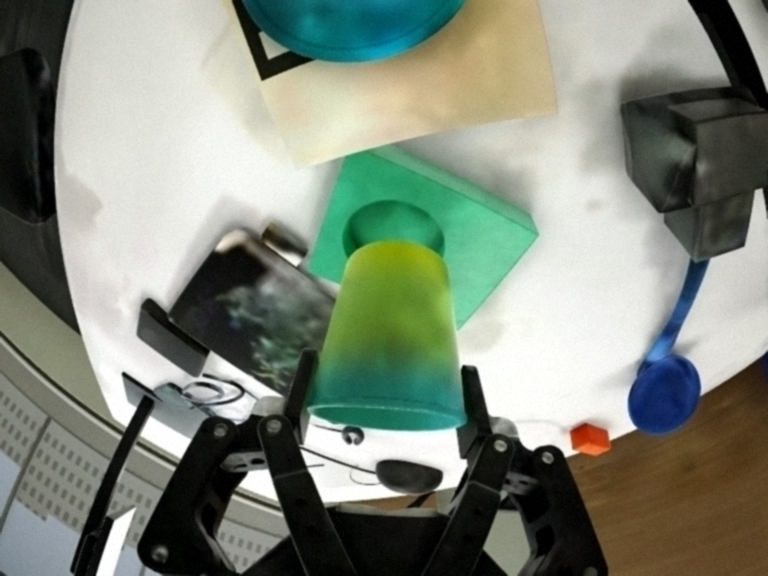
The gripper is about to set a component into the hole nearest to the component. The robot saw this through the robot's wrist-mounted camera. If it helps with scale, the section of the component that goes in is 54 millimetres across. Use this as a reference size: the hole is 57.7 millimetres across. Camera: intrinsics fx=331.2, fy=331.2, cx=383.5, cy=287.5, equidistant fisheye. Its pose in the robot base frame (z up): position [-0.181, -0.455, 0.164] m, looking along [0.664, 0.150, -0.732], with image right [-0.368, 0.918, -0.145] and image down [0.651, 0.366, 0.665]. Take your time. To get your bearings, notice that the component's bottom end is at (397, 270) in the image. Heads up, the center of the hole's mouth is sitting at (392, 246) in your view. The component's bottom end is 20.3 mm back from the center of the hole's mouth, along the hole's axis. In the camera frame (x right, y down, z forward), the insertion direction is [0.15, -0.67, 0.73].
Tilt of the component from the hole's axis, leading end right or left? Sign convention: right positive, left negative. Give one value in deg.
-6
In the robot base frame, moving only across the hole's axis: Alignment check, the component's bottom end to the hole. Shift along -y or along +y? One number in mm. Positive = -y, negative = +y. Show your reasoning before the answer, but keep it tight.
Move right ≈ -4.8 mm, along [-0.24, 0.97, 0.00]
Move to the far side ≈ 0.4 mm, along [0.97, 0.24, 0.00]
y: -4.8 × 0.97 + 0.4 × 0.24 = -4.6 mm
Answer: 4.6
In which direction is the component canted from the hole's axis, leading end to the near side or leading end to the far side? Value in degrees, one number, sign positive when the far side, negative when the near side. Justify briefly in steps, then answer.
Leading end at (397, 270)
50 mm back along its center line: (390, 365)
If it were straight, that would be at (382, 348)
The difference has a component of 18.9 px to the far side
At about 1.38 px/mm, that's 18.9 / 1.38 = 13.7 mm
Its tail end leans asin(13.7 / 50) = 16° that way, so its leading end points to the near side
Answer: -16
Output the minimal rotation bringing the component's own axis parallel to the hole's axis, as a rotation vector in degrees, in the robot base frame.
[9, -14, 0]
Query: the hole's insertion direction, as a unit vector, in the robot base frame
[0.00, 0.00, -1.00]
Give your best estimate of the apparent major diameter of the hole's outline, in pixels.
103 px
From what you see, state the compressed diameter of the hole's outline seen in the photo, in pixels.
84 px
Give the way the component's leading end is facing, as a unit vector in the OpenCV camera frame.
[0.08, -0.85, 0.51]
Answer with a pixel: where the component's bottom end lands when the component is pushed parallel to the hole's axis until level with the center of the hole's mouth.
(401, 247)
